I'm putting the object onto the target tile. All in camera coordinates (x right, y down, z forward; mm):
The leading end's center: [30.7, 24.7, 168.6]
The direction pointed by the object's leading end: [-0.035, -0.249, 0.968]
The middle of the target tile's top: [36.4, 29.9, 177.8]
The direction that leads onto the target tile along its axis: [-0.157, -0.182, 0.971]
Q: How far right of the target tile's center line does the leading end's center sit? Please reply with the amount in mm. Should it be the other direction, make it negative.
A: -6.9
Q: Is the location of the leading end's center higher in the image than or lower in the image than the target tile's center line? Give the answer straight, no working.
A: Higher
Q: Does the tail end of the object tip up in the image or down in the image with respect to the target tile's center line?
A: Down
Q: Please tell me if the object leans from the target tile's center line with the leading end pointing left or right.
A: Right
